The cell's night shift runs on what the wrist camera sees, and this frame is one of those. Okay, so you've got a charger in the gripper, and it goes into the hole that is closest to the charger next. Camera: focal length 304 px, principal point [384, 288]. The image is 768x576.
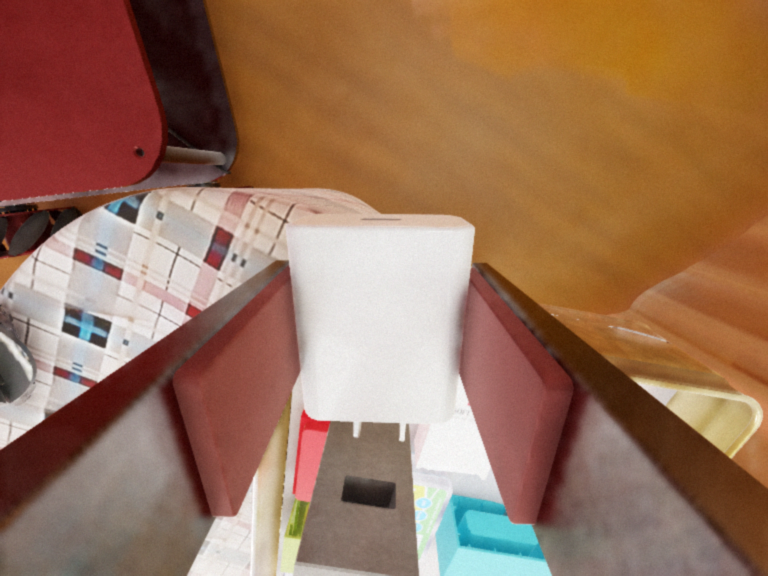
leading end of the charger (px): [379, 435]
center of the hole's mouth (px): [369, 491]
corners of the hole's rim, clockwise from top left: [345, 474], [395, 482], [395, 509], [340, 501]
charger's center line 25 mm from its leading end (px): [379, 360]
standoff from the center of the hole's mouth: 16.7 mm
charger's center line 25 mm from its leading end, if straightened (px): [397, 362]
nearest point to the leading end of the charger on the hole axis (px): [379, 449]
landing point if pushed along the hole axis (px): [369, 476]
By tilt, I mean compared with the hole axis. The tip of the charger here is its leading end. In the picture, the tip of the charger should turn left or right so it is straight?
left
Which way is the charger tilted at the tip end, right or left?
Right
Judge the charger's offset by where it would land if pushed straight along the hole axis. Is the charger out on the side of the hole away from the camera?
Yes
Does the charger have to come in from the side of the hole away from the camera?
Yes
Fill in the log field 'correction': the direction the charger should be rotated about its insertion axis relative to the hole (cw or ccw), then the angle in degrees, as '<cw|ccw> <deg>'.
ccw 2.6
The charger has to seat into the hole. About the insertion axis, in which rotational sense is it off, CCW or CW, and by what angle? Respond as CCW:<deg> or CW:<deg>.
CW:2.6
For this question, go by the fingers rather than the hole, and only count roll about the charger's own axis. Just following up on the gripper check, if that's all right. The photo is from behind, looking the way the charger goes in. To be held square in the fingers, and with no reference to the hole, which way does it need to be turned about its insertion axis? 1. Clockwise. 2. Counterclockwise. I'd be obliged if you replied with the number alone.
2
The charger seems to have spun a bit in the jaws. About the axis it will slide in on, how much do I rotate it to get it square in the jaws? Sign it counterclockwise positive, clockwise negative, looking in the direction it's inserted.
3.2°
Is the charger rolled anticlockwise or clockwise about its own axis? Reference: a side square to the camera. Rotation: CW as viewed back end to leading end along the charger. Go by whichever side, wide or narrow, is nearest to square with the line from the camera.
clockwise
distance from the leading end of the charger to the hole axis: 4.6 mm
